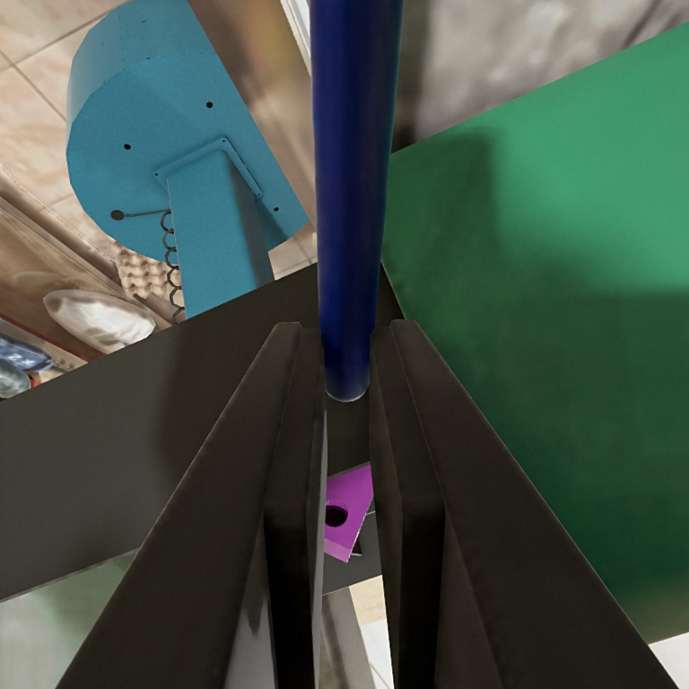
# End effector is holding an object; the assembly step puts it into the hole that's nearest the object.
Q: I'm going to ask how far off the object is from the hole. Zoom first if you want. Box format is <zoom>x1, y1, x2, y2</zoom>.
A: <zoom>90, 190, 520, 620</zoom>
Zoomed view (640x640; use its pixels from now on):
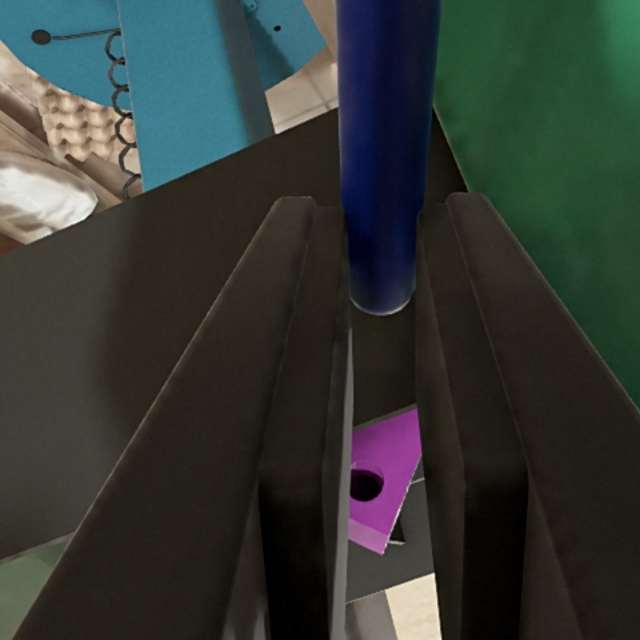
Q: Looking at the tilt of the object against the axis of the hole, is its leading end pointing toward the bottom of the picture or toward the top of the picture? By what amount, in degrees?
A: Down, 9.7°
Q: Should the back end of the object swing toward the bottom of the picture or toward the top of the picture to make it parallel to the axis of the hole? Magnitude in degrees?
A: Down, 9.7°
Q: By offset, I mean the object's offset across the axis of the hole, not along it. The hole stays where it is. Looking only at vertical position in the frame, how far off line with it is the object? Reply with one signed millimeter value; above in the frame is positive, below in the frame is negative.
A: -4 mm
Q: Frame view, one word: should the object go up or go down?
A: up
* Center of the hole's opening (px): [363, 480]
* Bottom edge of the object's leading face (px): [380, 321]
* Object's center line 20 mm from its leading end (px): [383, 169]
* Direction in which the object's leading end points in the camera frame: [-0.02, 0.66, 0.75]
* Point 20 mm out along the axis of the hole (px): [365, 461]
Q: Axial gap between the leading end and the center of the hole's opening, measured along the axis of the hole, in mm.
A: Unclear from nearly end-on: probably 105 to 125 mm. A look from the side would settle it.
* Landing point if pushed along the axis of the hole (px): [361, 497]
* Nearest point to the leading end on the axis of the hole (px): [384, 262]
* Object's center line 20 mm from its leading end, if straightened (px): [388, 197]
